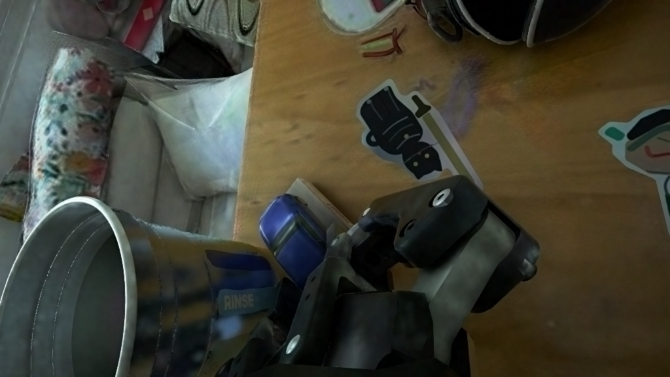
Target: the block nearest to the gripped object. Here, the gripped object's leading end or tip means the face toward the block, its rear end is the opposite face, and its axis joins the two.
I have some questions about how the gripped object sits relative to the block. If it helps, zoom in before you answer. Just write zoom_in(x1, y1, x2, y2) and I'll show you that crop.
zoom_in(200, 107, 470, 377)
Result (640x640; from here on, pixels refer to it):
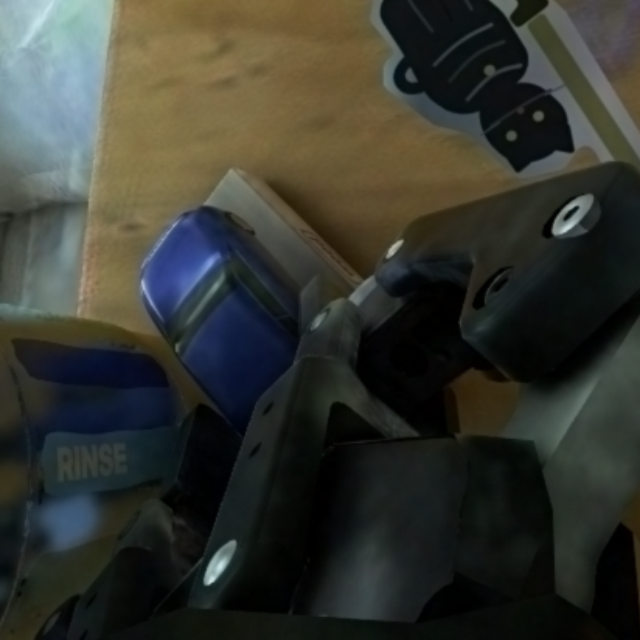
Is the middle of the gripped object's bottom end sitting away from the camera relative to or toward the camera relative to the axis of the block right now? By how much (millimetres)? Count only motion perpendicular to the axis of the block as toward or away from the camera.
away, 1.5 mm
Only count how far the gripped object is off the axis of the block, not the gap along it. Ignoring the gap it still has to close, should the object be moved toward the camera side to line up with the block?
Yes
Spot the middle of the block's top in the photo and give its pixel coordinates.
(289, 290)
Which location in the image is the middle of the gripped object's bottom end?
(262, 328)
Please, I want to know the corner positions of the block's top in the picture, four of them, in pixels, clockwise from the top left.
(231, 164), (425, 359), (357, 439), (178, 234)
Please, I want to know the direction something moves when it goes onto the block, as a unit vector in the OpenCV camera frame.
[0.49, 0.21, 0.85]
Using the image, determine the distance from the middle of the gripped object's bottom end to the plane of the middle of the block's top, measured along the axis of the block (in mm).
7.1 mm
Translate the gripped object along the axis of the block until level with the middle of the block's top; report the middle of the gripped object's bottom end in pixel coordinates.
(277, 329)
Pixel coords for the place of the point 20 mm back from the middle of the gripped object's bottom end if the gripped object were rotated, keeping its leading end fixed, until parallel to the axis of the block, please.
(212, 322)
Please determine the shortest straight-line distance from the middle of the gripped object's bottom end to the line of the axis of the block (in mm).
10.2 mm
